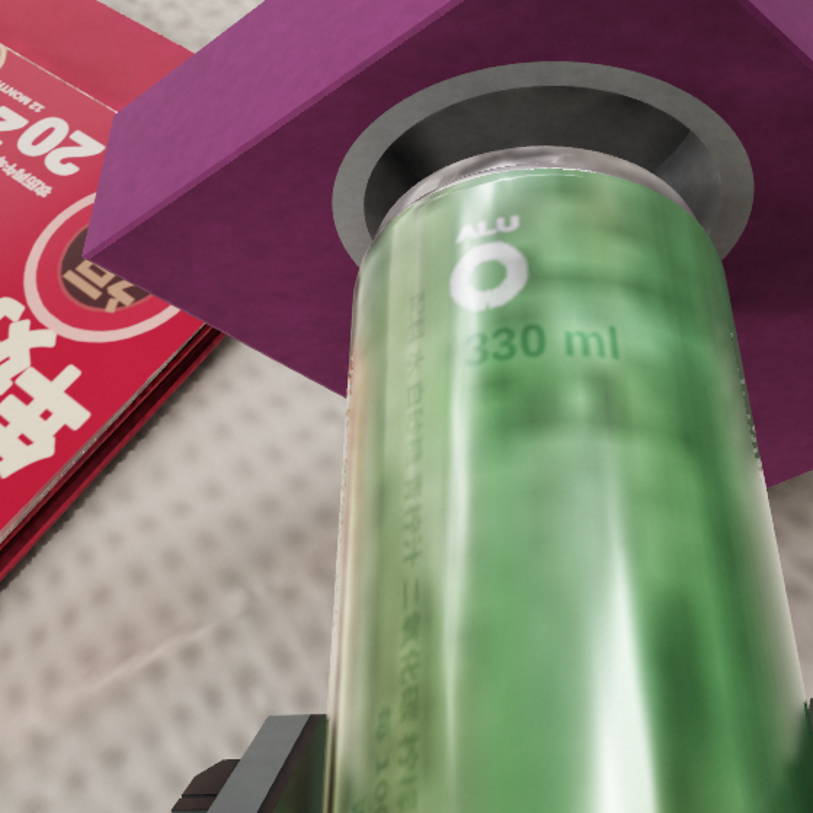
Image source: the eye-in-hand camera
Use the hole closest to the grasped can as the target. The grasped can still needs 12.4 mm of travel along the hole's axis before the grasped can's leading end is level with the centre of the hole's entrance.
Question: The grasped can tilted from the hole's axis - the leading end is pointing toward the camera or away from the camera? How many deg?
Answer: 3° away
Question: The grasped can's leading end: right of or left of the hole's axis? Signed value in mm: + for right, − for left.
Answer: -1.4
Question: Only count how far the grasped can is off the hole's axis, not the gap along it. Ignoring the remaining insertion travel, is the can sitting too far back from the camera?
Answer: No.
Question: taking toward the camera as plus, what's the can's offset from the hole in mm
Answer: +3.8 mm
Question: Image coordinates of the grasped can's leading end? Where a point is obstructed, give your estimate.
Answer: [536, 257]
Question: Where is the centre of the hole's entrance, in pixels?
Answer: [542, 209]
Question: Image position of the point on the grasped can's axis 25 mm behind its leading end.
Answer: [545, 395]
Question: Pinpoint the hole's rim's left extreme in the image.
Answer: [365, 220]
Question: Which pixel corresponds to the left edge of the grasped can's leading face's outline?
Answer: [372, 267]
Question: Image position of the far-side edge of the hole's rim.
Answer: [548, 313]
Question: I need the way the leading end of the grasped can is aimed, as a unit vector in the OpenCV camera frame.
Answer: [-0.01, -0.67, 0.74]
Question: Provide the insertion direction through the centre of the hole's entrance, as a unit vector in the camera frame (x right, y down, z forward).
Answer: [-0.01, -0.71, 0.71]
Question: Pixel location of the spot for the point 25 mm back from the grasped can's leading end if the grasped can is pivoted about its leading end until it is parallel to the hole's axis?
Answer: [545, 400]
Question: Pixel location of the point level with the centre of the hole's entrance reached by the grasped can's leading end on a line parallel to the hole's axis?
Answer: [532, 195]
